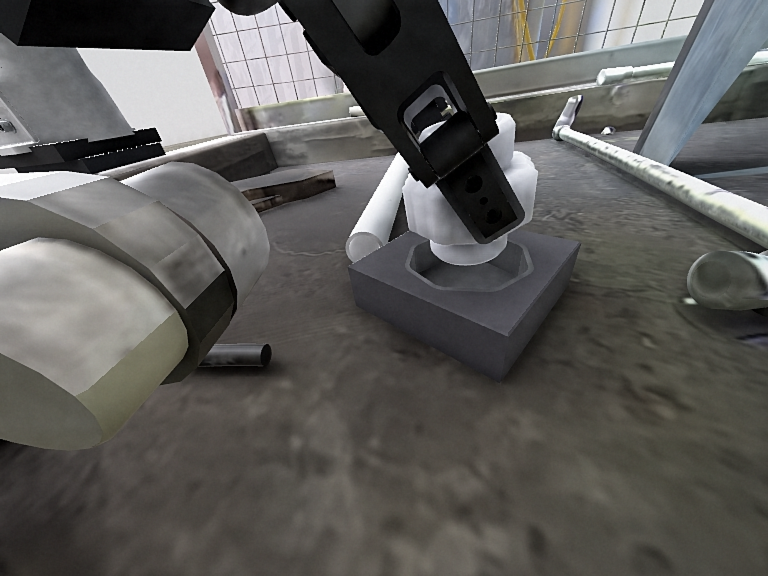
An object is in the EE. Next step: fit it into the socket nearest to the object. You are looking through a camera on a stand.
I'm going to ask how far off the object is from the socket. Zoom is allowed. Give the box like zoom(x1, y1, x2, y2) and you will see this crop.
zoom(380, 180, 600, 400)
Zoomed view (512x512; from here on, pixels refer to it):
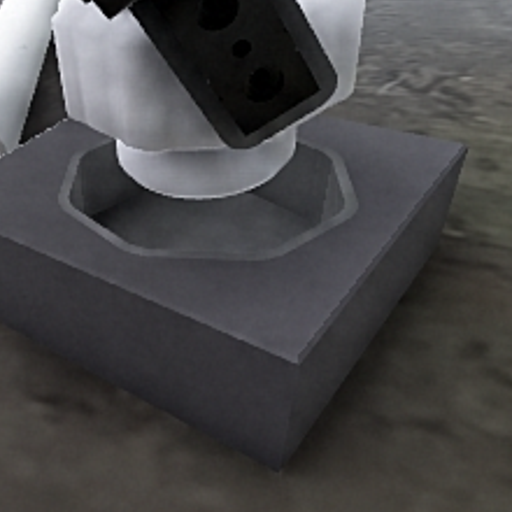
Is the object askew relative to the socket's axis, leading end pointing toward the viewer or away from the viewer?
Away
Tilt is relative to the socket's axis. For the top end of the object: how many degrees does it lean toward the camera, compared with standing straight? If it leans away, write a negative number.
+5°
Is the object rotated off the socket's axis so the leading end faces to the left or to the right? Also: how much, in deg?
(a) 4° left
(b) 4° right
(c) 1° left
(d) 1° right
b
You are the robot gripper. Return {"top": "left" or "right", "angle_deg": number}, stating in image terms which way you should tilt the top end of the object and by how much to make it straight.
{"top": "right", "angle_deg": 4}
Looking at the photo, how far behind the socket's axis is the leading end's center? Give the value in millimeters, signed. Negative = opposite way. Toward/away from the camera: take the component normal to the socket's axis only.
1.7
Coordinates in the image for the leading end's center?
[203, 154]
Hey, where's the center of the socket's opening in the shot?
[199, 178]
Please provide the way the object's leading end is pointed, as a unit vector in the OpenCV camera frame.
[0.20, 0.77, 0.61]
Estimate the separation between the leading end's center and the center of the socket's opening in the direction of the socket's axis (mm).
6.0 mm
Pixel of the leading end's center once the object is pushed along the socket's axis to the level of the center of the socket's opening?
[202, 174]
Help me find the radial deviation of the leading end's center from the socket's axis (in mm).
1.8 mm
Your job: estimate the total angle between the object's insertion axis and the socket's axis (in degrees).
6°
